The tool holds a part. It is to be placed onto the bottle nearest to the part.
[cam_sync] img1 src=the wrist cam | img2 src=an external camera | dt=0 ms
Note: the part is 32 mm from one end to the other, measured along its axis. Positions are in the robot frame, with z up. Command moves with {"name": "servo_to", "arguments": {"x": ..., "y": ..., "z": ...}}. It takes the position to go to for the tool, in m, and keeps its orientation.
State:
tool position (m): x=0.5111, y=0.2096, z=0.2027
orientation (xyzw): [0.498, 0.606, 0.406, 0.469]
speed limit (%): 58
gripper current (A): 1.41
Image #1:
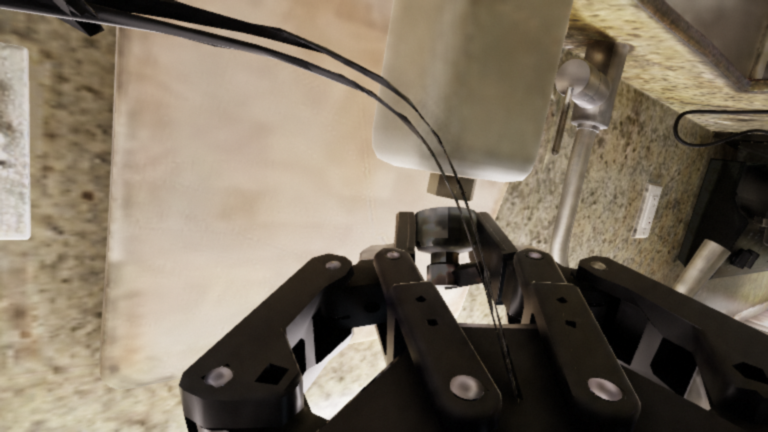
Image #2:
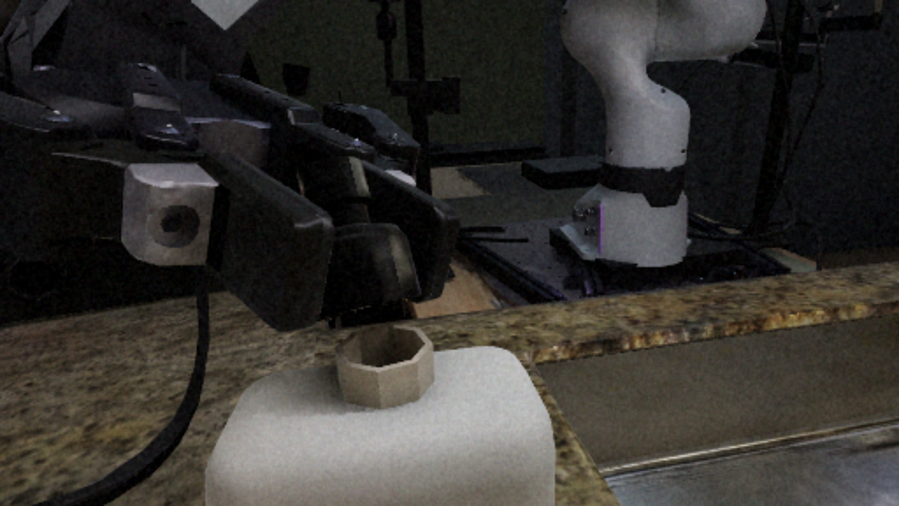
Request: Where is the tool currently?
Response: x=0.5111, y=0.2096, z=0.2027
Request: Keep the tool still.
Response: {"name": "servo_to", "arguments": {"x": 0.5111, "y": 0.2096, "z": 0.2027}}
